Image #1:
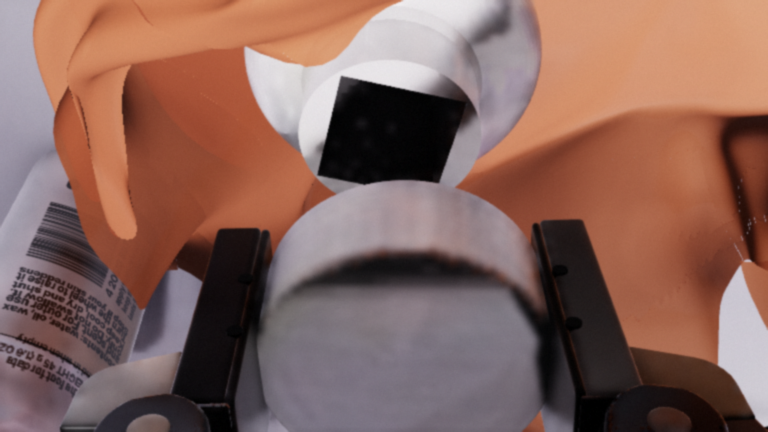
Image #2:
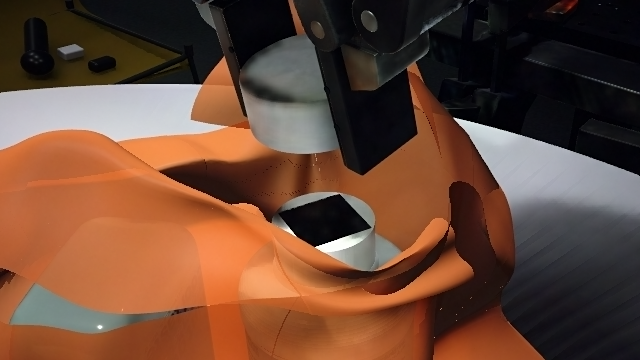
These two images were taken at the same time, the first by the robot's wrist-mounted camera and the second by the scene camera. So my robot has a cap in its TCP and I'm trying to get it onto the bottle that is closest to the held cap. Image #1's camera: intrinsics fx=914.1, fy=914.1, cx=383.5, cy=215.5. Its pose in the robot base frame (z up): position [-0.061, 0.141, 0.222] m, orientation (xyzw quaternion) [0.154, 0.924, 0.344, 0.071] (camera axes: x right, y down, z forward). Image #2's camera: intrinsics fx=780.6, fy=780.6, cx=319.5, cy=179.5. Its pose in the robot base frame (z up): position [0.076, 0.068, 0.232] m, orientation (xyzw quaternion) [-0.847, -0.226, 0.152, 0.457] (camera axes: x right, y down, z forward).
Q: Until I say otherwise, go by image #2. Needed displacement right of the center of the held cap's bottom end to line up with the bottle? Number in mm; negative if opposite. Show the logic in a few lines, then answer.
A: Leading end at x=319, y=112, bottle at x=323, y=220
Gap along the axis ≈ 33.8 mm
Pushed straight on, it lands at x=324, y=212
Its miss has a component of 2.3 px right
Scale that way ≈ 3.35 px/mm
Offset = 2.3 / 3.35 = 0.7 mm
Answer: -0.7

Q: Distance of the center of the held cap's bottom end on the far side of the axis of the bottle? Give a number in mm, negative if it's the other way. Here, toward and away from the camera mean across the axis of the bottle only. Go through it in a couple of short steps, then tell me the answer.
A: Image #2: leading end at x=319, y=112, bottle at x=323, y=220
Image #1: leading end at x=404, y=297, bottle at x=389, y=138
Let g be the gap along the axis, d the offset away from image #2's camera, and s the offset to the right in image #2
s ≈ 0.7 mm
In image #2 it looks 29.9 mm out along the axis: 0.82 g + 0.58 d = 29.9
In image #1 it looks 2.9 mm across the axis (right is positive): 0.81 d - 0.59 s = 2.9
Solving: g = 33.6 mm, d = 4.1 mm
Answer: 4.1

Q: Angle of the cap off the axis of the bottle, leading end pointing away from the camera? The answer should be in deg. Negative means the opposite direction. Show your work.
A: If it were straight, the cap would be seen about 63° from end-on
It's seen about 59° from end-on
Its tail end leans 63 - 59 = 4° toward the camera, so its leading end points away from the camera
Answer: 4

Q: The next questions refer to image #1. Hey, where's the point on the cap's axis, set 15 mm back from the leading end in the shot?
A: x=404, y=370

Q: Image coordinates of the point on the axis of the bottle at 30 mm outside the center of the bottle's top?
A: x=385, y=263

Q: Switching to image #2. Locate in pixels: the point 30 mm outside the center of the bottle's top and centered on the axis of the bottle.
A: x=317, y=131

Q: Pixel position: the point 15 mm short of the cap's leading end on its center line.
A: x=310, y=65

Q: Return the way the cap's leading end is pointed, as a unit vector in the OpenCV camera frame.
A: [0.15, 0.79, 0.59]

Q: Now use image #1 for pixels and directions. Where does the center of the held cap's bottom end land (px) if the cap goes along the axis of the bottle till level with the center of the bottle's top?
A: x=406, y=153

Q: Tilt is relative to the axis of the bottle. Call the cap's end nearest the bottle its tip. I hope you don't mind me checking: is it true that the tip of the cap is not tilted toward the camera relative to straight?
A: Yes

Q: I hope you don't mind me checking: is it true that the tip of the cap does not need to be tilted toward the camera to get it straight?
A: No

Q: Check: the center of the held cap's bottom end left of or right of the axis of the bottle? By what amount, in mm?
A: Right, 2.8 mm

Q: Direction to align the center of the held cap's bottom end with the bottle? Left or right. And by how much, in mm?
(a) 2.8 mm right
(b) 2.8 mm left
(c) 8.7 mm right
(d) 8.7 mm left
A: b
